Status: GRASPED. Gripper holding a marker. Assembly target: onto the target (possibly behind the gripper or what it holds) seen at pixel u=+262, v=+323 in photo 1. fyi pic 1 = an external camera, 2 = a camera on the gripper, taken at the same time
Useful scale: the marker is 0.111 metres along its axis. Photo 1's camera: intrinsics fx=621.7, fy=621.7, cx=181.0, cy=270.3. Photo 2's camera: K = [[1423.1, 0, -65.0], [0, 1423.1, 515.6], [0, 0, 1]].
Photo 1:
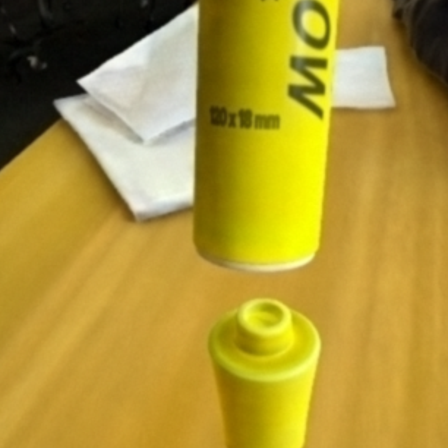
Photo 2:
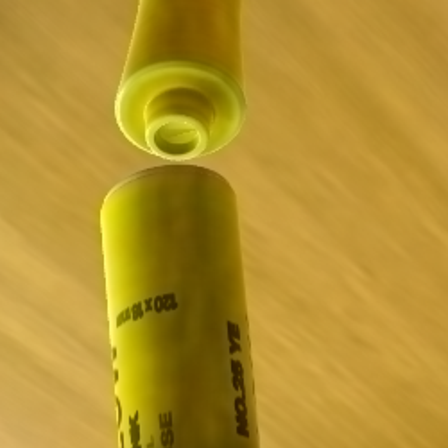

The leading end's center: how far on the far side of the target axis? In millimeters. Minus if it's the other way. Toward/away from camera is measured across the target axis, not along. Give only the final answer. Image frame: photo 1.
-1
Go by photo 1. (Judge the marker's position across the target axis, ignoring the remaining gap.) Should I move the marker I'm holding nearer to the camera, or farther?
I should move it farther.
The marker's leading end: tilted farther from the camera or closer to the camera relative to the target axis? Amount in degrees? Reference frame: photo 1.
13.8 degrees closer
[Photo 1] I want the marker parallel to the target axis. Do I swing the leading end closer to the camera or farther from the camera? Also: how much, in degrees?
13.8 degrees farther
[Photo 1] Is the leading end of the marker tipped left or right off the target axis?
left
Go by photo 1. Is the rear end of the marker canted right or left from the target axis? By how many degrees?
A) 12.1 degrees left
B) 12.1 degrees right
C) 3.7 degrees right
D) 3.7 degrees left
C
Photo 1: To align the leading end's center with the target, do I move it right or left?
right
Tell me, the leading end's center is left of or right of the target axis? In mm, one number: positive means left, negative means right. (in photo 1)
1
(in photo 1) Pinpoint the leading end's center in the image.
(254, 250)
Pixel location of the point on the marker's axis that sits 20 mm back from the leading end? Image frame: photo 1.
(262, 111)
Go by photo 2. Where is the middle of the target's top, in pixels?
(178, 129)
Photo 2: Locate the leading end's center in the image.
(167, 199)
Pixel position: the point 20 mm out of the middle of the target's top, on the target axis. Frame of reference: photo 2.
(167, 235)
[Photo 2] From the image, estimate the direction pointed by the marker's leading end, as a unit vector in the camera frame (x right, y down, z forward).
[-0.02, -0.94, 0.35]
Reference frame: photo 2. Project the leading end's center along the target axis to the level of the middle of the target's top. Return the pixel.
(175, 119)
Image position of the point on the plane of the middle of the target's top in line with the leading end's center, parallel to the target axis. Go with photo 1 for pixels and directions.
(255, 329)
